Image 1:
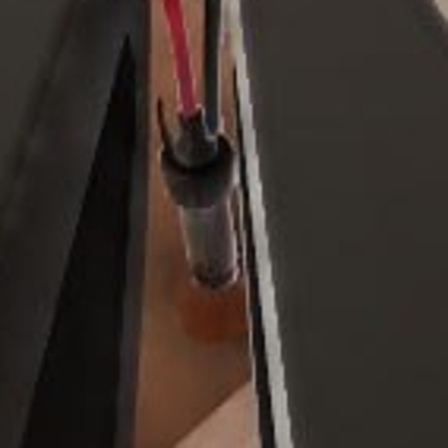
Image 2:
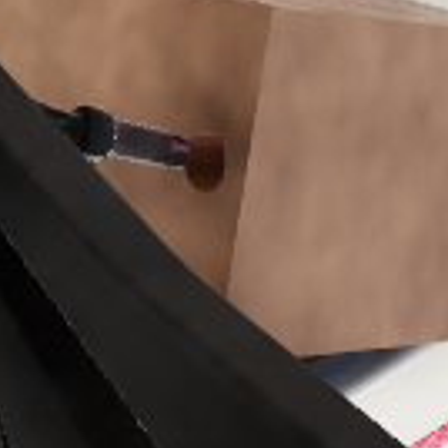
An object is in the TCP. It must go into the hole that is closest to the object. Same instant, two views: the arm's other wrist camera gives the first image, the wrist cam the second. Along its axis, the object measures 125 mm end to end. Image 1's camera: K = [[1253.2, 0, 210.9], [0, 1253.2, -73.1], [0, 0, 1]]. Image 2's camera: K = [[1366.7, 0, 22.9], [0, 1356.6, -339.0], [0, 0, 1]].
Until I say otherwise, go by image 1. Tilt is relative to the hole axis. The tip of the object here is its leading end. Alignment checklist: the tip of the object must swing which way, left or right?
right

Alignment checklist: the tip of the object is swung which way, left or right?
left

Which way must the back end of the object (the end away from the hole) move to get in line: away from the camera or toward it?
Toward it

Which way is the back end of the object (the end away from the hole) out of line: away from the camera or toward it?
Away from the camera

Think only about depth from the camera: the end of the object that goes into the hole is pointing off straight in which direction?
Toward the camera

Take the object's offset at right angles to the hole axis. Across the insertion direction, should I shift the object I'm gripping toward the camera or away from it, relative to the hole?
I should shift it toward the camera.

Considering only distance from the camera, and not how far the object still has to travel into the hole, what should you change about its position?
Move it closer to the camera

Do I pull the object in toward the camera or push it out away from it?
Pull it in toward the camera, 0.9 mm.
